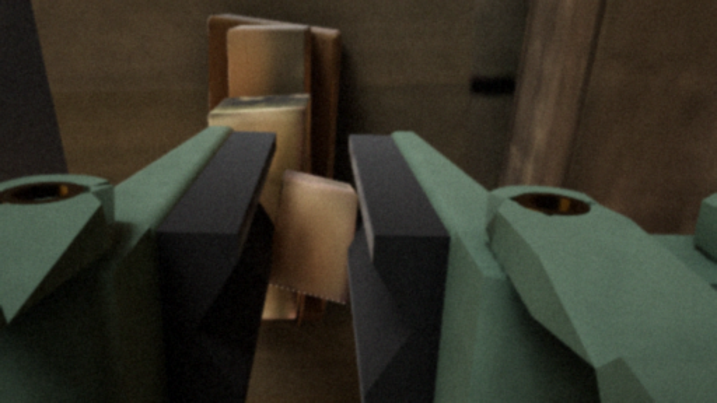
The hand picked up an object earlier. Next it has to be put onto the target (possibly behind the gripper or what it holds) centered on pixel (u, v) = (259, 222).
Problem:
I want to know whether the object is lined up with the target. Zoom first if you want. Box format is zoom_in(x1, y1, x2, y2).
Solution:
zoom_in(200, 20, 560, 380)
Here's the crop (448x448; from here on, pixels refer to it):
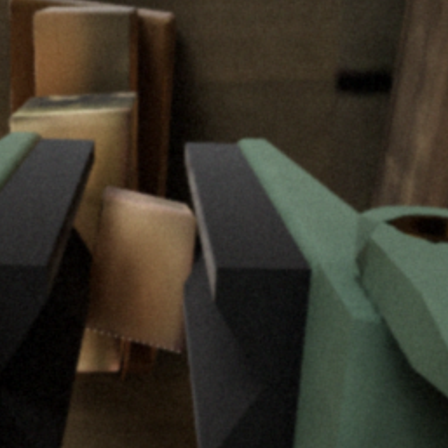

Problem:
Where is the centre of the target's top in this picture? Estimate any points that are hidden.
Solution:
(73, 252)

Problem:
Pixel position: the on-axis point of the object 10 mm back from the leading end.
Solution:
(141, 271)

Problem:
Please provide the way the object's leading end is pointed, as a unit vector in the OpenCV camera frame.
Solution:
[-0.07, -0.15, 0.99]

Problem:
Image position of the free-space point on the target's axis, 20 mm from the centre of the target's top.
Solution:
(48, 310)

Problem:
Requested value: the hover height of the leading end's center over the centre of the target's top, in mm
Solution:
4.3

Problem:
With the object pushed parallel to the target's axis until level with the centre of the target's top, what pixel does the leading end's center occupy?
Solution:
(143, 247)

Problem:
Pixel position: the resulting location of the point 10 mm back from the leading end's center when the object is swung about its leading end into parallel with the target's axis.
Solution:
(135, 286)

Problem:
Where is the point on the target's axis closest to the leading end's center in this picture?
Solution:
(69, 263)

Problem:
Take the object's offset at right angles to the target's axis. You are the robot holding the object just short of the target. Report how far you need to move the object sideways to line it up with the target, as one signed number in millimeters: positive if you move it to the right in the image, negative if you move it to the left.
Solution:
-10.5 mm

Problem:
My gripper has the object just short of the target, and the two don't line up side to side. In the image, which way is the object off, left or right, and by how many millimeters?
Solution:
Right, 10.5 mm

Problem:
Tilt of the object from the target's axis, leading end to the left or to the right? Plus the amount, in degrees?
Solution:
0°

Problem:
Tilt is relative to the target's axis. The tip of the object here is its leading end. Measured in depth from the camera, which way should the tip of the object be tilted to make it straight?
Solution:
Toward the camera

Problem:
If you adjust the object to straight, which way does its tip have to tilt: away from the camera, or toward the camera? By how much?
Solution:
Toward the camera, 14 degrees

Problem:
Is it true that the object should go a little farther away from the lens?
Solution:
Yes

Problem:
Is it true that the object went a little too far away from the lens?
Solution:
No

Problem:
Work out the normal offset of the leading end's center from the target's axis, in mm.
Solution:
11.4
